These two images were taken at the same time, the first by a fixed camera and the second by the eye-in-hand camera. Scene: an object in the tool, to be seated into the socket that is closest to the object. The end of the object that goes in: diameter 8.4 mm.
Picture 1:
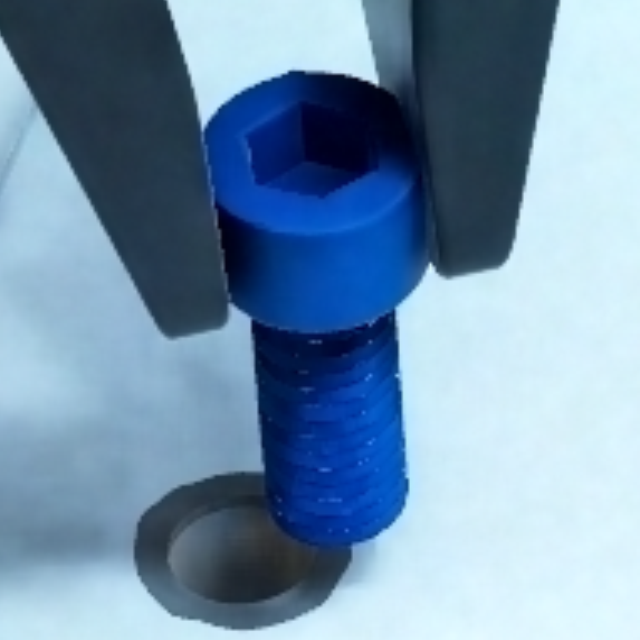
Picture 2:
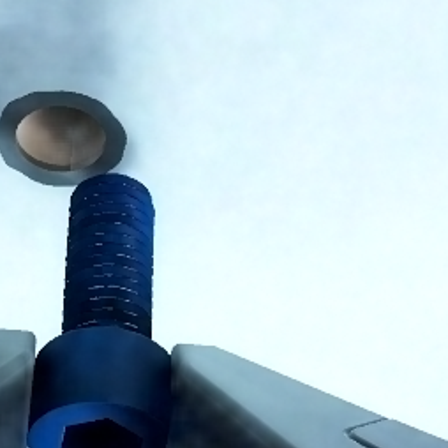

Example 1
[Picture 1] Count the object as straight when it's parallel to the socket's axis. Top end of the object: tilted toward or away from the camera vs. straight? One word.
toward

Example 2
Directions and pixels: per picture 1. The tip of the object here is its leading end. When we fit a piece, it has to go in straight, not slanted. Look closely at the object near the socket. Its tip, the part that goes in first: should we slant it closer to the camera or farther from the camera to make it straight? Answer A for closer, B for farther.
A

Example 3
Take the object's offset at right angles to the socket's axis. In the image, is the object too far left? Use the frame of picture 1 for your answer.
No

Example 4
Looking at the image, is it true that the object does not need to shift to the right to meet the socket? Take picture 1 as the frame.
Yes

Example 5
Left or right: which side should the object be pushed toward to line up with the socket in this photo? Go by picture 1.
left

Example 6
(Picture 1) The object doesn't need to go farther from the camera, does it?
Yes, it does.

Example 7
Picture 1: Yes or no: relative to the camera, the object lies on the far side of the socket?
No

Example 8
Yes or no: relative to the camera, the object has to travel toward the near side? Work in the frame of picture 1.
No
